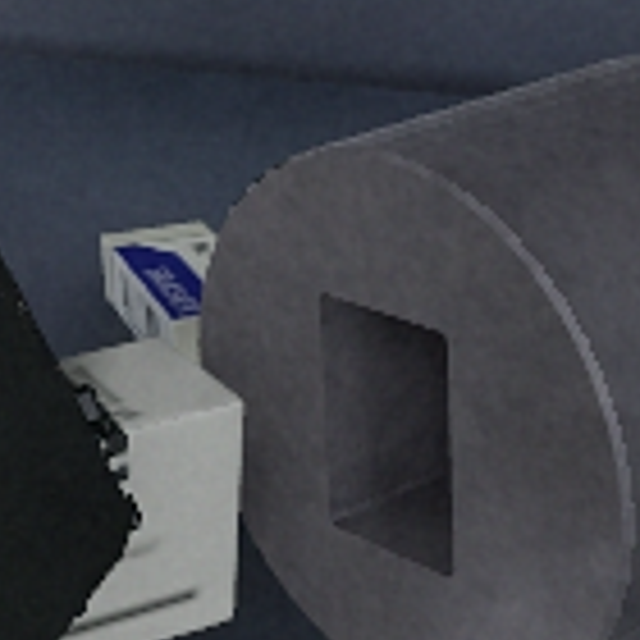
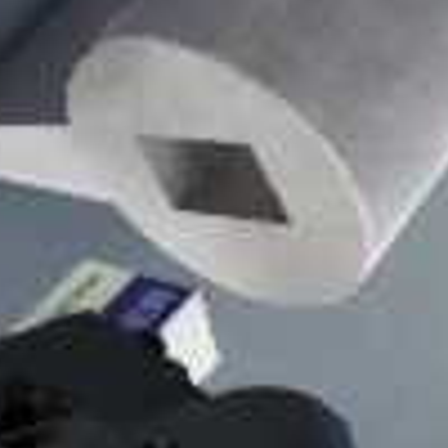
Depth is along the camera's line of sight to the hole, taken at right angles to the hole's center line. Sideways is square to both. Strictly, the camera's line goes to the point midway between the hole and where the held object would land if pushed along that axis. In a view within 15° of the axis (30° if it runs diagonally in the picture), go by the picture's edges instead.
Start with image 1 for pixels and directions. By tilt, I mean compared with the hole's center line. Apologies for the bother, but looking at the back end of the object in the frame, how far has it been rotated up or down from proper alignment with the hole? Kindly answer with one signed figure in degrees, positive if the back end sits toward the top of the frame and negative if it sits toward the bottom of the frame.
+5°
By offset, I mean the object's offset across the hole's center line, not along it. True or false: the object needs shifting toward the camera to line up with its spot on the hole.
False
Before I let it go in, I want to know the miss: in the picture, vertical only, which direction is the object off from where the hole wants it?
Up
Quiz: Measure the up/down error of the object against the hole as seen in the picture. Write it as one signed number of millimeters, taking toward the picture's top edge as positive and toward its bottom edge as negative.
+2.2 mm
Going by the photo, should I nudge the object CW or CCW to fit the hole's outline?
Nudge it 8° CCW.
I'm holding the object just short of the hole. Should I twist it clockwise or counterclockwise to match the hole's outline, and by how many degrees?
Counterclockwise, 8 degrees.
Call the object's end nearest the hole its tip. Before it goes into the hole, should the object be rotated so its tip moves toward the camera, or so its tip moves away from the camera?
It should be rotated so its tip moves away from the camera.
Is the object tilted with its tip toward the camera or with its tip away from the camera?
It's tilted 6° with its tip toward the camera.
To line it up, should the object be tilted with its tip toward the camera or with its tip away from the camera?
Tilt it 6° with its tip away from the camera.
